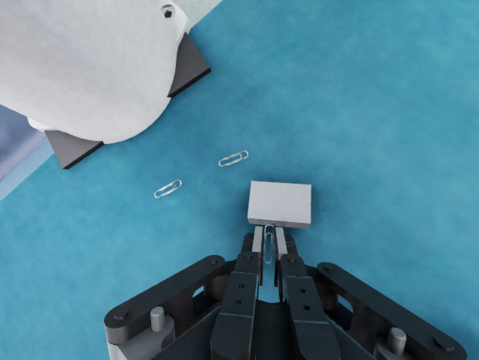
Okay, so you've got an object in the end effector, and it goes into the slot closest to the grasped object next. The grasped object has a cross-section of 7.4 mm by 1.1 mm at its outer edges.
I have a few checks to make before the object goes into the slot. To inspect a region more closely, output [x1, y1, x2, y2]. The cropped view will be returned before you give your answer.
[220, 200, 320, 300]
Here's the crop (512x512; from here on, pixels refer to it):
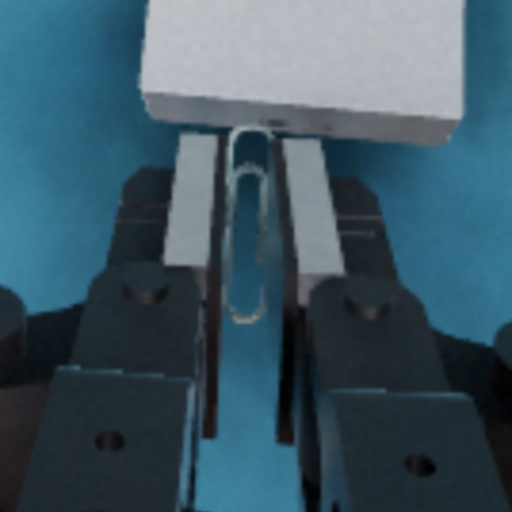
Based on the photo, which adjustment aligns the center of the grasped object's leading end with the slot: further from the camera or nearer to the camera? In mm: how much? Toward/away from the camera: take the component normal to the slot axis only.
Unclear from this view: probably between 2.0 mm nearer and 9.0 mm further. A closer look or another angle would help.
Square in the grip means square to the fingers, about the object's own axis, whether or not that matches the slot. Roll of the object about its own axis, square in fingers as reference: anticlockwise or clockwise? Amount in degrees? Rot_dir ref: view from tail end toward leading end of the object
Unclear from this view: probably between 30 deg clockwise and 6 deg anticlockwise. I'd look again from closer, or from another side.
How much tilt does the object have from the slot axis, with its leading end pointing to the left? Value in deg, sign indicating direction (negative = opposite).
0
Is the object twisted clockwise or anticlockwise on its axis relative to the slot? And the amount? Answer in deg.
Unclear from this view: somewhere between 8 deg clockwise and 28 deg anticlockwise. A closer look or another angle would help.
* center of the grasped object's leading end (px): (253, 123)
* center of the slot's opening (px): (296, 125)
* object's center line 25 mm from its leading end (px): (241, 300)
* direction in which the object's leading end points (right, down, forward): [0.11, -0.94, 0.33]
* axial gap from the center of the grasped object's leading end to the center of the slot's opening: 1.4 mm
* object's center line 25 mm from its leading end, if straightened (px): (240, 299)
